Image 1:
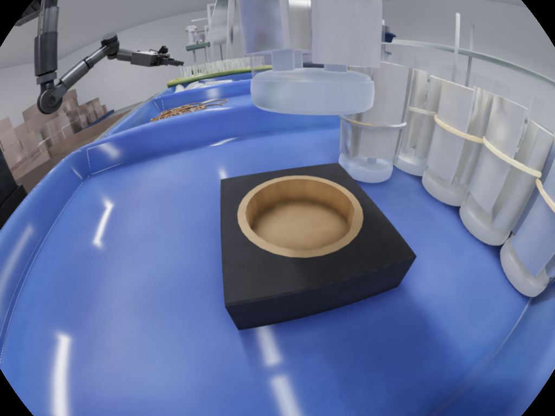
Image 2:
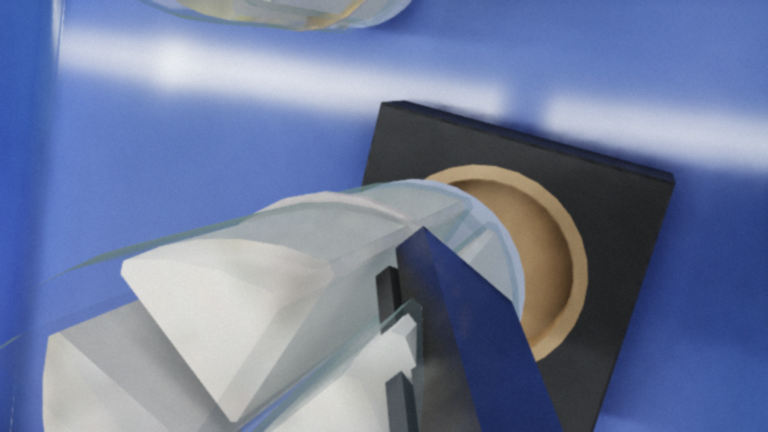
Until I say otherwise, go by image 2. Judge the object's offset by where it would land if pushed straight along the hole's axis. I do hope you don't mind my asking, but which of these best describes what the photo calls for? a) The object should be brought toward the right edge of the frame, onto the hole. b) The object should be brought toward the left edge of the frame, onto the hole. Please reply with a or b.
a

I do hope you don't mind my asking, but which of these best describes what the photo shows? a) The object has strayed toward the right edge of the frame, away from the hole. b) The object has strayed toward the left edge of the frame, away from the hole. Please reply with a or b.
b

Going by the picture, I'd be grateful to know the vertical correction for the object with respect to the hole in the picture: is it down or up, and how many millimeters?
Down, 6 mm

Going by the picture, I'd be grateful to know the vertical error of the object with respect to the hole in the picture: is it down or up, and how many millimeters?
Up, 6 mm

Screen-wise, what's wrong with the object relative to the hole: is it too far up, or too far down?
It's too far up on the screen.
